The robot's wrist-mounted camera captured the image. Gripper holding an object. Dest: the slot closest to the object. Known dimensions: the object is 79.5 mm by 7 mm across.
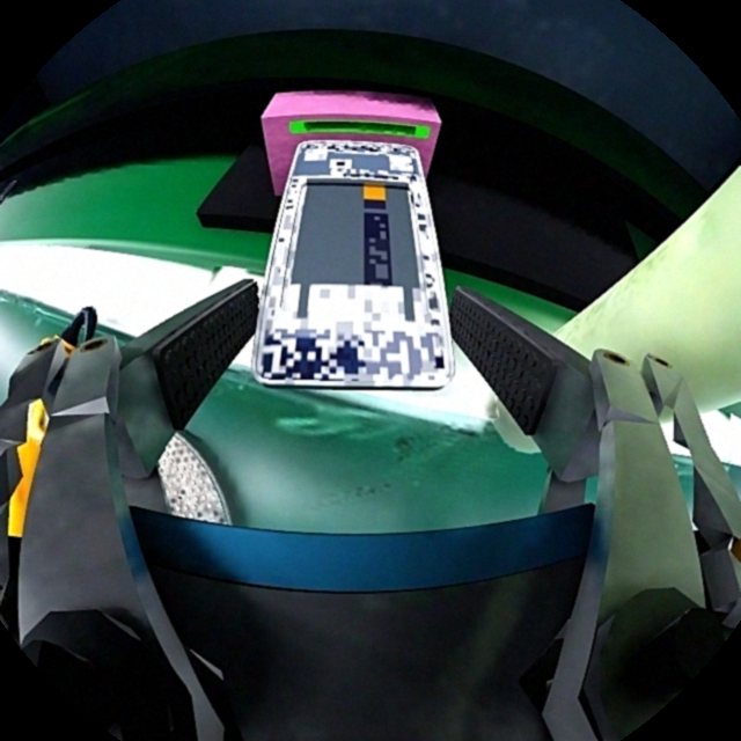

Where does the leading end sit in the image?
(358, 145)
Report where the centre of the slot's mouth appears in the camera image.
(359, 126)
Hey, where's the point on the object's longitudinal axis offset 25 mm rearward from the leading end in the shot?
(357, 163)
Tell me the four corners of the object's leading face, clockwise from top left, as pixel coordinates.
(304, 140), (412, 145), (410, 153), (304, 148)
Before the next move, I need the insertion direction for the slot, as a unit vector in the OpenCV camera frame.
[-0.01, -0.95, 0.31]
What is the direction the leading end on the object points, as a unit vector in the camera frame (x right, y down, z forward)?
[-0.01, -0.95, 0.32]
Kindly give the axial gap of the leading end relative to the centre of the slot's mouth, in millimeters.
22.9 mm
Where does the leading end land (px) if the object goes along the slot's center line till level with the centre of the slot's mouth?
(358, 130)
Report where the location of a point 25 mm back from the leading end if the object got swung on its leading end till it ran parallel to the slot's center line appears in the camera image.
(357, 163)
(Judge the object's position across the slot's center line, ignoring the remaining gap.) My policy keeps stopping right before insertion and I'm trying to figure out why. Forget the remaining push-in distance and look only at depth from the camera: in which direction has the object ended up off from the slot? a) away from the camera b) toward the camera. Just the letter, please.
a
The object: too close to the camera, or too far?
Too far
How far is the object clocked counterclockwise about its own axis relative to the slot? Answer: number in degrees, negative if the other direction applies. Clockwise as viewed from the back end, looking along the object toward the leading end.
-1
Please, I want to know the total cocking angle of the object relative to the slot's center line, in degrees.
0°
